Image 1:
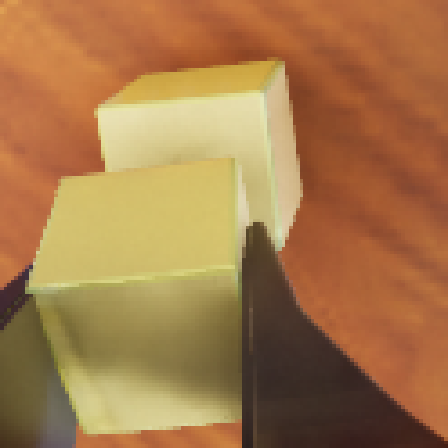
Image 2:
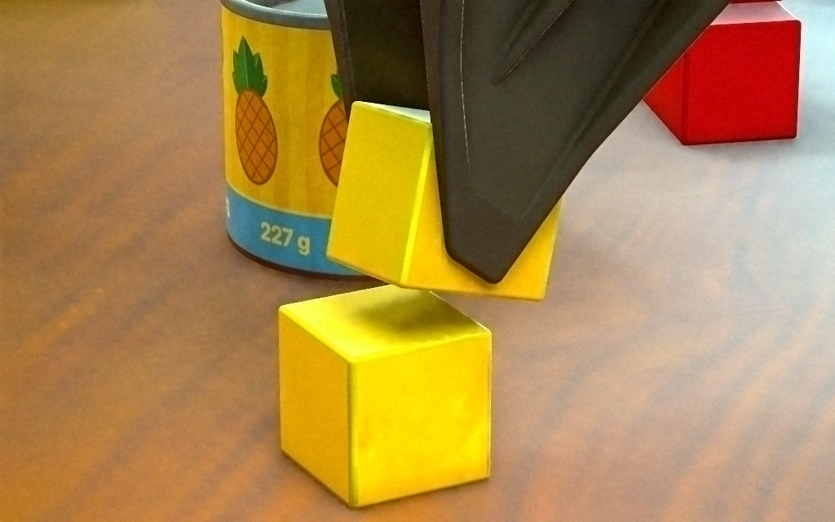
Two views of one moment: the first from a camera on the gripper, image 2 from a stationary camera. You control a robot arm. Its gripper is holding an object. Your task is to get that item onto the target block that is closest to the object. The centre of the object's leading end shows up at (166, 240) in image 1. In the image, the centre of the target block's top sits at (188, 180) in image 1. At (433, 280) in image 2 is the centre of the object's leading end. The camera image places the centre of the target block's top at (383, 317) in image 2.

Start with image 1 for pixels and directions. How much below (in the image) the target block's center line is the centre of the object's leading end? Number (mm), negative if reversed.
8.7
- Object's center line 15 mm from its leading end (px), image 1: (160, 297)
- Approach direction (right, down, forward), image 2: [0.00, 0.93, 0.35]
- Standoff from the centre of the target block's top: 6.8 mm
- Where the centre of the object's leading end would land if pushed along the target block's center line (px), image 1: (176, 226)

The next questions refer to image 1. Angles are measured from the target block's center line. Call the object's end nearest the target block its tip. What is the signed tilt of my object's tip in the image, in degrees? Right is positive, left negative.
-9.8°

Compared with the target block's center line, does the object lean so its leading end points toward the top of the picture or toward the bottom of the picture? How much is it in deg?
Up, 14.1 deg
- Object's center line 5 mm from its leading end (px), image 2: (438, 253)
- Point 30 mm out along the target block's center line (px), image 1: (142, 246)
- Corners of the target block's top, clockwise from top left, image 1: (92, 107), (263, 89), (285, 252), (119, 262)
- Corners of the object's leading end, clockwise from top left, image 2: (321, 258), (464, 273), (547, 303), (399, 288)

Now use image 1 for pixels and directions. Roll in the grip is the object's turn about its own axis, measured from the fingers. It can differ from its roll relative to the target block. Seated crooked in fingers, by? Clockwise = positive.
-1.8°

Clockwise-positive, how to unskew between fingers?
+1.8°

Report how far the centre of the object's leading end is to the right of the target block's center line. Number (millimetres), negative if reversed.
-2.1

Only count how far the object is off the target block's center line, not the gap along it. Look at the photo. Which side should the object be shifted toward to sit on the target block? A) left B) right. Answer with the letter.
B
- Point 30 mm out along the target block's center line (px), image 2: (383, 159)
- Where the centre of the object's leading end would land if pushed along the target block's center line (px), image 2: (433, 315)

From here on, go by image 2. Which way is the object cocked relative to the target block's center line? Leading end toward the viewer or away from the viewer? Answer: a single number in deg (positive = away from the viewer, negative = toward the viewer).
-14.2

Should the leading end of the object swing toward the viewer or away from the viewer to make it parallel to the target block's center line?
Away
